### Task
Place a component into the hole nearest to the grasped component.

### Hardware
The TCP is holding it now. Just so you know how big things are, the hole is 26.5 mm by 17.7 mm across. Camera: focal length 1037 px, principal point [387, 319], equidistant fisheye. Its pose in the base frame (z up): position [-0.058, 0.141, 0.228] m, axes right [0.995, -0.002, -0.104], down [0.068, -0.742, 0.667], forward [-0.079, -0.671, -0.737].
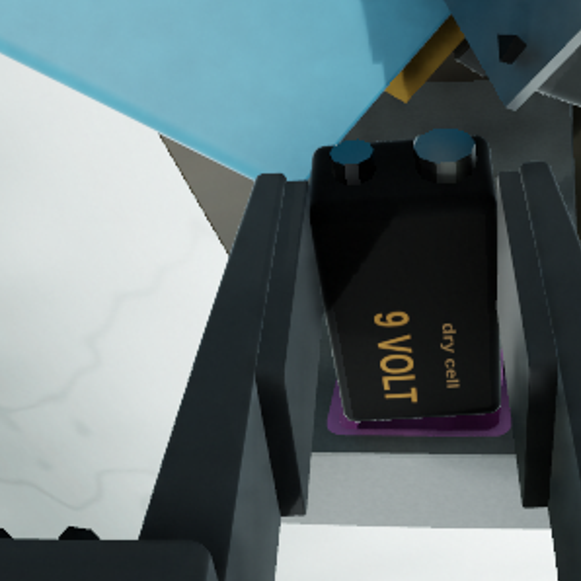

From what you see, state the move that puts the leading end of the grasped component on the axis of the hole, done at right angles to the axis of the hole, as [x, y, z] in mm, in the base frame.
[-0.1, 0.0, 0.0]

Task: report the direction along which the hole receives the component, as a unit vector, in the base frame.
[0.12, -0.99, 0.00]

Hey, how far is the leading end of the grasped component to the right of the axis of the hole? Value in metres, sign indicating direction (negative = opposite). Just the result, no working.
0.0001

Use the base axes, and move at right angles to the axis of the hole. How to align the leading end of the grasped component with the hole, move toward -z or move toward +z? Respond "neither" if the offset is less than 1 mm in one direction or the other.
neither

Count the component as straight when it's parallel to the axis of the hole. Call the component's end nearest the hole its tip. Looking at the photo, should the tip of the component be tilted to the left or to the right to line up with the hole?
To the right.

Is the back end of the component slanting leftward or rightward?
It slants rightward.

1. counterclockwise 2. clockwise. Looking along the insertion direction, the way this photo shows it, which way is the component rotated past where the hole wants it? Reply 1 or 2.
1

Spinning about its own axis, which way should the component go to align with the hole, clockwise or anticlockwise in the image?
It should go clockwise.

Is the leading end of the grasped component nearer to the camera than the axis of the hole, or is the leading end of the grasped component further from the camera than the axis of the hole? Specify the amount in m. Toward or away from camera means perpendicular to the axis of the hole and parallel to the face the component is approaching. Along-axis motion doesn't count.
0.0000 m

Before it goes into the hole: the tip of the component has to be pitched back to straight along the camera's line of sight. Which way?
Toward the lens

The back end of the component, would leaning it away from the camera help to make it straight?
Yes

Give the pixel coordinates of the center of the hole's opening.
[422, 390]

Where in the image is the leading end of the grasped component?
[421, 384]

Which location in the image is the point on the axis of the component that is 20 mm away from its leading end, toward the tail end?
[413, 297]

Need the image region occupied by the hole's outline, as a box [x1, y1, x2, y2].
[336, 353, 503, 430]

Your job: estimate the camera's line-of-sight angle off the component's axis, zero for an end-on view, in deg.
42°

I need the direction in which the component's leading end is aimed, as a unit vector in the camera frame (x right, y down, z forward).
[0.09, 0.71, 0.70]

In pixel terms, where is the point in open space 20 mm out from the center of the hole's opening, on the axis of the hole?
[409, 300]

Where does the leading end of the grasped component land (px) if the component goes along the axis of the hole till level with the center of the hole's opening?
[422, 390]
